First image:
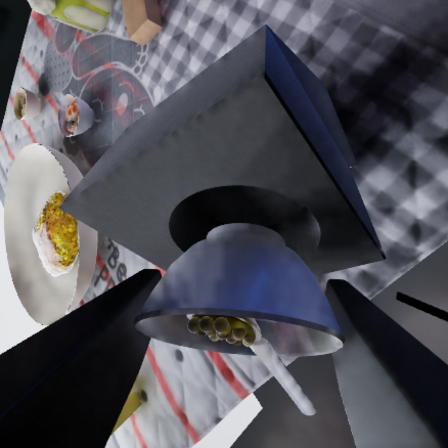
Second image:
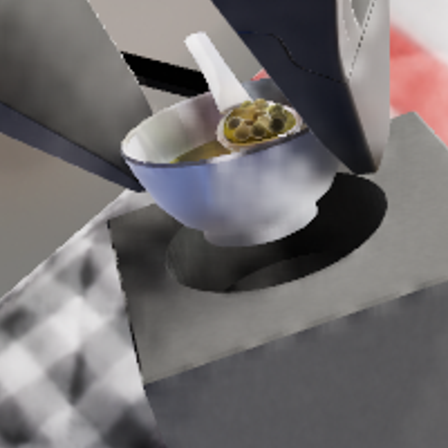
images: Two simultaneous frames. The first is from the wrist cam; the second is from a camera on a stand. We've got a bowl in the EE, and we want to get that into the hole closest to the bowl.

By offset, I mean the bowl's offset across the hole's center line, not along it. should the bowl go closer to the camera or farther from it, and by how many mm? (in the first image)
farther from the camera, 2 mm

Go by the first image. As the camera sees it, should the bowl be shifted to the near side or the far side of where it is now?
the far side

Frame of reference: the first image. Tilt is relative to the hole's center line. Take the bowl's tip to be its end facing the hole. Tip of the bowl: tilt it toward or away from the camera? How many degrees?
Away, 6°

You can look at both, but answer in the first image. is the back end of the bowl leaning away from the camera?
yes
